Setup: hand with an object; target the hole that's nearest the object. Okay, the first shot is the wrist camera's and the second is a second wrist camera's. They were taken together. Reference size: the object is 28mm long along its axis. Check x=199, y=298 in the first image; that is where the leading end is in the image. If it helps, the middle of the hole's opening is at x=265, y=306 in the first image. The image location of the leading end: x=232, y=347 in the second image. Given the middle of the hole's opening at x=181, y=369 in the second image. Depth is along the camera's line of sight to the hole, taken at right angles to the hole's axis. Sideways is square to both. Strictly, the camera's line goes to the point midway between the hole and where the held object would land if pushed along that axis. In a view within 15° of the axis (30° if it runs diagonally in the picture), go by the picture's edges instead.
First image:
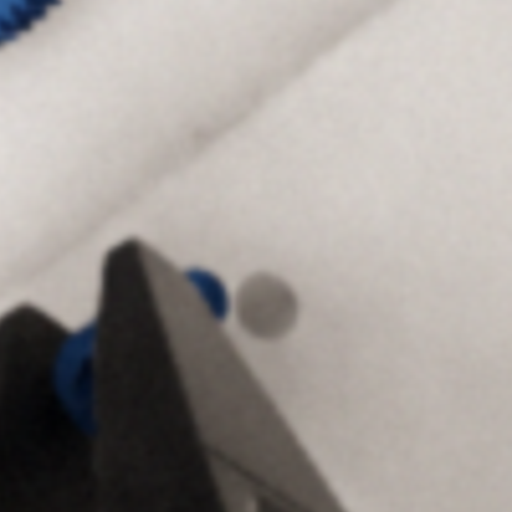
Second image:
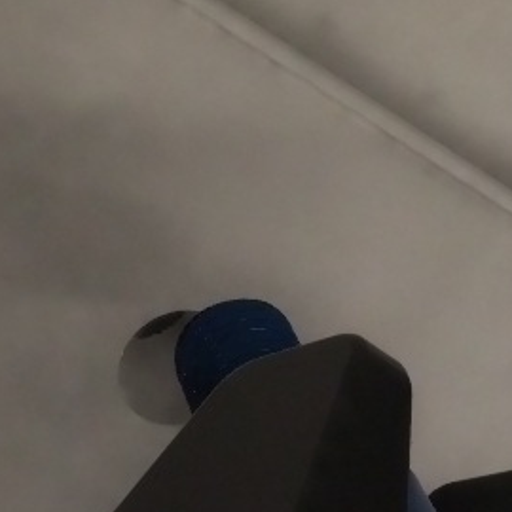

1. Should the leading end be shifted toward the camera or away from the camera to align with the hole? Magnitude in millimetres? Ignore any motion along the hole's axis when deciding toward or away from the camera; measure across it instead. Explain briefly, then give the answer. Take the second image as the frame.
The second image: leading end at x=232, y=347, hole at x=181, y=369
The first image: leading end at x=199, y=298, hole at x=265, y=306
Let g be the gap along the axis, d the offset away from the second image's camera, and s the offset to the right in the second image
s ≈ 3.8 mm
In the second image it looks 0.3 mm out along the axis: 0.51 g + 0.86 d - 0.02 s = 0.3
In the first image it looks 6.0 mm out along the axis: 0.45 g - 0.75 d - 0.49 s = 6.0
Solving: g = 9.2 mm, d = -5.0 mm
So: Away, 5.0 mm
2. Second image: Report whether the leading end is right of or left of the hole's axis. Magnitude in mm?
Right, 3.8 mm
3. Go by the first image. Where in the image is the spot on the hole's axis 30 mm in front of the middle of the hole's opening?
x=168, y=384
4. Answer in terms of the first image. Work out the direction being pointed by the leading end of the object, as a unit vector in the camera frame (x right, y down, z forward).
[0.39, -0.10, 0.92]
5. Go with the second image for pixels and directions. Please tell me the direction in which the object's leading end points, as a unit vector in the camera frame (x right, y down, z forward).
[-0.23, -0.41, 0.88]
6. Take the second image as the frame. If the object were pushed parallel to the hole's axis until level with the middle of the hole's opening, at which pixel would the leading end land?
x=198, y=289
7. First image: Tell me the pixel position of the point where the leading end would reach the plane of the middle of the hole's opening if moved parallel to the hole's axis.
x=226, y=279
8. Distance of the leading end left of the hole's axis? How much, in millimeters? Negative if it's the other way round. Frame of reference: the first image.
5.5
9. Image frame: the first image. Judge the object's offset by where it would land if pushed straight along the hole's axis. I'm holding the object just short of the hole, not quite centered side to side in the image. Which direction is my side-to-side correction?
Rightward.
